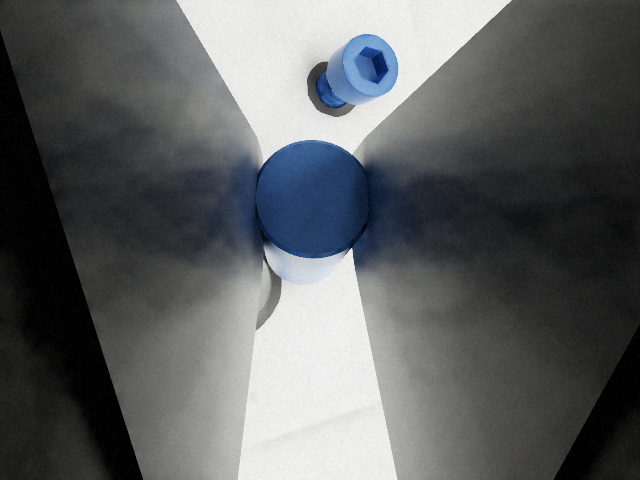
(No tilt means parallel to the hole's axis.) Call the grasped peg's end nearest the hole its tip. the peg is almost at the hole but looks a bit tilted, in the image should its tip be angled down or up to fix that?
its tip should be angled up.
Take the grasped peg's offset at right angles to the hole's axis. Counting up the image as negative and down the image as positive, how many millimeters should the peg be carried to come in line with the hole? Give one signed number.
+7.5 mm
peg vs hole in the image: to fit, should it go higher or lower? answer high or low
low
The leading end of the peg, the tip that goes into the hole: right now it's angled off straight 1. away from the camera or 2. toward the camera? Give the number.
1
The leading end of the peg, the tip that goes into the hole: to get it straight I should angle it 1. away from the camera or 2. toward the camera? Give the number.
2
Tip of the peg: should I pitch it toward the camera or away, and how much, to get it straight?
Toward, 20°
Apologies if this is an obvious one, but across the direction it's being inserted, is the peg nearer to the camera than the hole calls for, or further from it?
further
